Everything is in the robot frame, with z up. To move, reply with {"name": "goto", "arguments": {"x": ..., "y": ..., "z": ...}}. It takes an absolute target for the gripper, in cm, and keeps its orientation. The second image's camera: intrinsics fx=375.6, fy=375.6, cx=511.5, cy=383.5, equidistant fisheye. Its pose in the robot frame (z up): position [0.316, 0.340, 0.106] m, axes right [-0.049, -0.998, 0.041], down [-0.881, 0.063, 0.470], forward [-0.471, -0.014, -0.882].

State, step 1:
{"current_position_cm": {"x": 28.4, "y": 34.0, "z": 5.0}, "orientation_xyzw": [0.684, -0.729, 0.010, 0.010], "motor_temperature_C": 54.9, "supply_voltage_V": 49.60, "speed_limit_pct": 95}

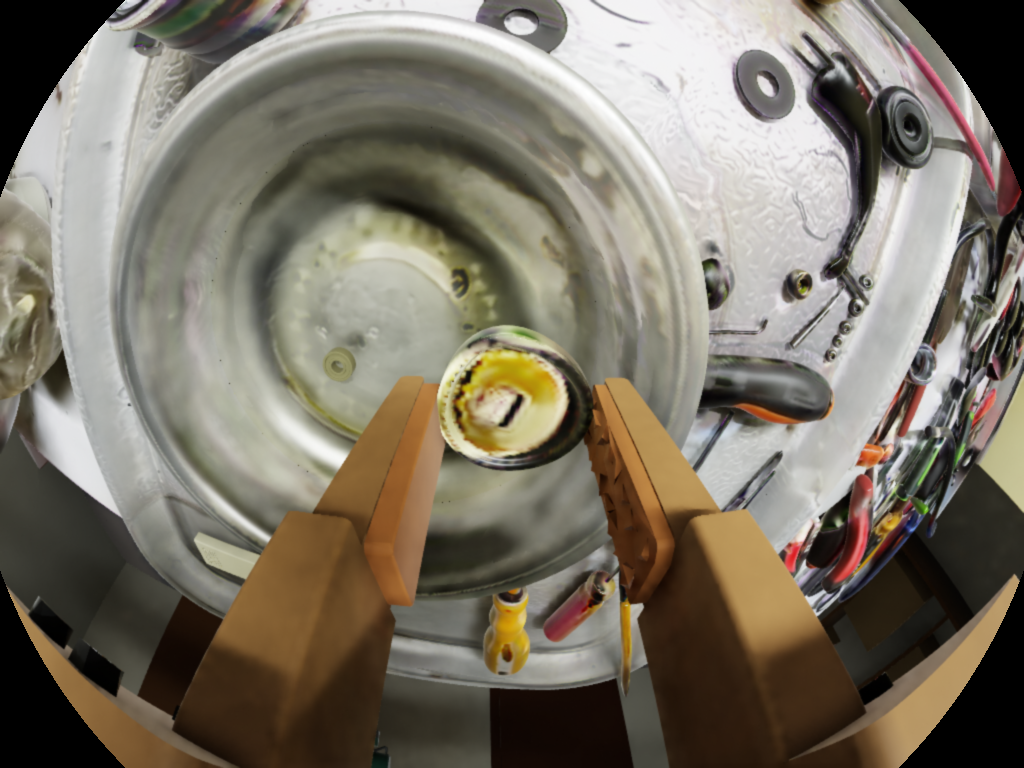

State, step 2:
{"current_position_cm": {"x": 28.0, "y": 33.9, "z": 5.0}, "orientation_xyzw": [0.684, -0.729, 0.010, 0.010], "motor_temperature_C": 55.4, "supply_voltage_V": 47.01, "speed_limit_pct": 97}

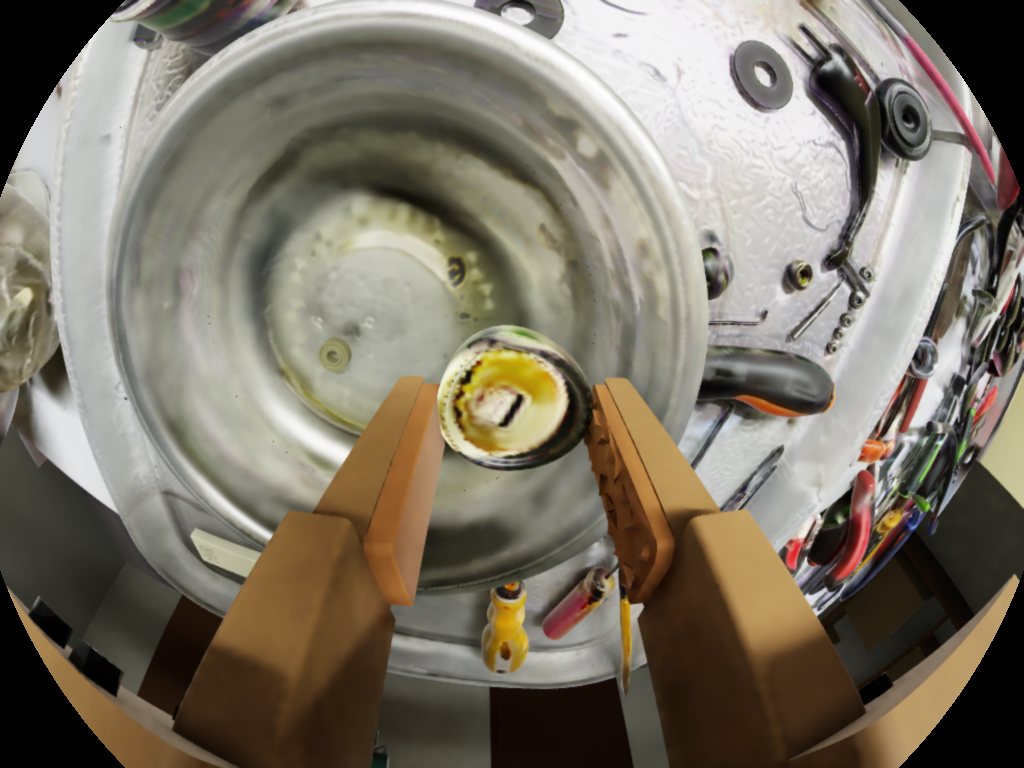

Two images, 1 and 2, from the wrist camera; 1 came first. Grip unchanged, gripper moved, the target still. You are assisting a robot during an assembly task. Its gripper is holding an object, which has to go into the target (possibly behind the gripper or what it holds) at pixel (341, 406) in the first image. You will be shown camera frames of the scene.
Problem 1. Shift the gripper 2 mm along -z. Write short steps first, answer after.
Now at {"x": 28.0, "y": 33.9, "z": 5.0}
Move by {"x": 0.0, "y": 0.0, "z": -0.2}
x: 28.0 + 0.0 = 28.0
y: 33.9 + 0.0 = 33.9
z: 5.0 - 0.2 = 4.8
Final answer: {"name": "goto", "arguments": {"x": 28.0, "y": 33.9, "z": 4.8}}
